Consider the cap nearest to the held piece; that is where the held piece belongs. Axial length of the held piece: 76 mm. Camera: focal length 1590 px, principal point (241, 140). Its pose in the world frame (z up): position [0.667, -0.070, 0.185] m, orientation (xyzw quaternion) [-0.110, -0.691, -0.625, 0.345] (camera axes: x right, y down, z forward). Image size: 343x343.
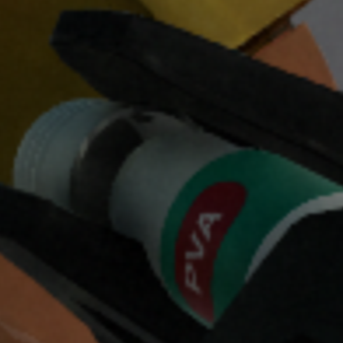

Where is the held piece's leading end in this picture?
(167, 195)
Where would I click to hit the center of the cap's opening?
(146, 187)
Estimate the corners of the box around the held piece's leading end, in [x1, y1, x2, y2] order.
[106, 129, 225, 260]
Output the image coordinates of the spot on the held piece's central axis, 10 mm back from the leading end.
(210, 220)
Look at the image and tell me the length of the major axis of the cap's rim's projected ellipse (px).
153
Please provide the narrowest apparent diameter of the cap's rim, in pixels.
138
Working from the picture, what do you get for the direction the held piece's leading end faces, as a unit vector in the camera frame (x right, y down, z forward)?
[-0.51, -0.25, 0.82]
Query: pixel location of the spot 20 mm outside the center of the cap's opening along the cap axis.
(221, 202)
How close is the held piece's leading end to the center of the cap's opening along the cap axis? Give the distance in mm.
3 mm
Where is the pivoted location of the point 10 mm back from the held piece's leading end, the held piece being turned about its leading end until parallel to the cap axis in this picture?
(204, 202)
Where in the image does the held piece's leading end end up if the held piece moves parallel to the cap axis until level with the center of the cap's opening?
(158, 193)
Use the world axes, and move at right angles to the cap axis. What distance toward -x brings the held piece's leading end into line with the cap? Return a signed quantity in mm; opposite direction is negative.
-1
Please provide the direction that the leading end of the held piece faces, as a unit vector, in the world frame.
[-0.05, 0.87, -0.50]
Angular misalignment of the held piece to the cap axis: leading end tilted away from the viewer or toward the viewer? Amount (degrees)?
7.4° toward
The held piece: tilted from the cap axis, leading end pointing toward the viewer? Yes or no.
yes
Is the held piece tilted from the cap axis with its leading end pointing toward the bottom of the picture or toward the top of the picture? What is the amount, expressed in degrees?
10.5° up
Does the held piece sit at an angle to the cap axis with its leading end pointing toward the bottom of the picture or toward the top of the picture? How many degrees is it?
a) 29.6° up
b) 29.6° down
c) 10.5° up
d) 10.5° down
c
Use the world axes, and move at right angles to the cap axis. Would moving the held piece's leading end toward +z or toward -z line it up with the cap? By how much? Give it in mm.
1 mm -z
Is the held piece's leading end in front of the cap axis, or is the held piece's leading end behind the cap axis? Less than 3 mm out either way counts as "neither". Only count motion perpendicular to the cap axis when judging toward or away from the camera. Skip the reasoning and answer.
neither
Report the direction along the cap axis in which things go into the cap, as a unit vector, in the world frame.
[0.00, 0.95, -0.30]
